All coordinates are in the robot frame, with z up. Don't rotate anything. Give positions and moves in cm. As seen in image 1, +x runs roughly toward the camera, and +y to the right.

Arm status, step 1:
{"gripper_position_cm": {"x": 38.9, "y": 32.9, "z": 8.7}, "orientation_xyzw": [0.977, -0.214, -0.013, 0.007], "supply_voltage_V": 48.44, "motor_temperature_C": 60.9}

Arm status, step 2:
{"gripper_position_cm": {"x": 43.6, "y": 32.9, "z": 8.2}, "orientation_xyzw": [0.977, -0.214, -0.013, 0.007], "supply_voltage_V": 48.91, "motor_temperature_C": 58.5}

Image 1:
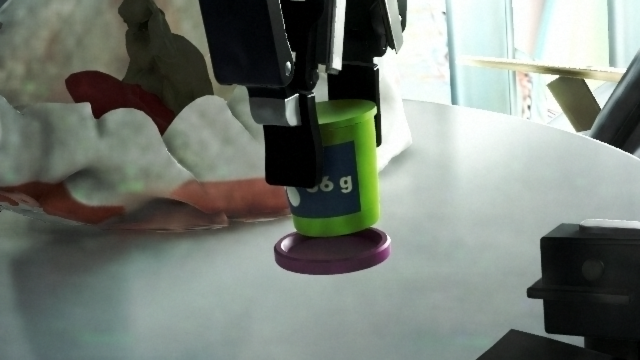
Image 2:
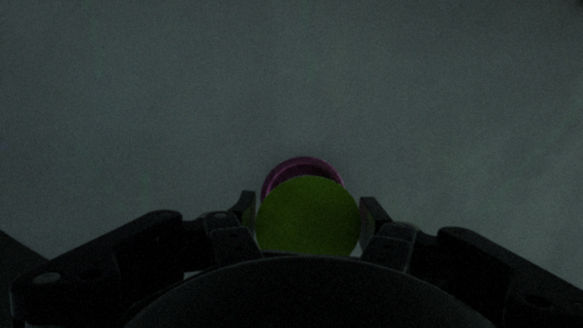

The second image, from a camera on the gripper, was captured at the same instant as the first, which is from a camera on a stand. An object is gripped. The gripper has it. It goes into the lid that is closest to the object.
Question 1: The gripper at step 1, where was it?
{"x": 38.9, "y": 32.9, "z": 8.7}
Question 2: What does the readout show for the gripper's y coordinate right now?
32.9
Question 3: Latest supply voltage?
48.91 V
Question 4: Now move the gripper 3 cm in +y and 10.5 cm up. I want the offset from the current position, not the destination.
{"x": 0.0, "y": 3.0, "z": 10.5}
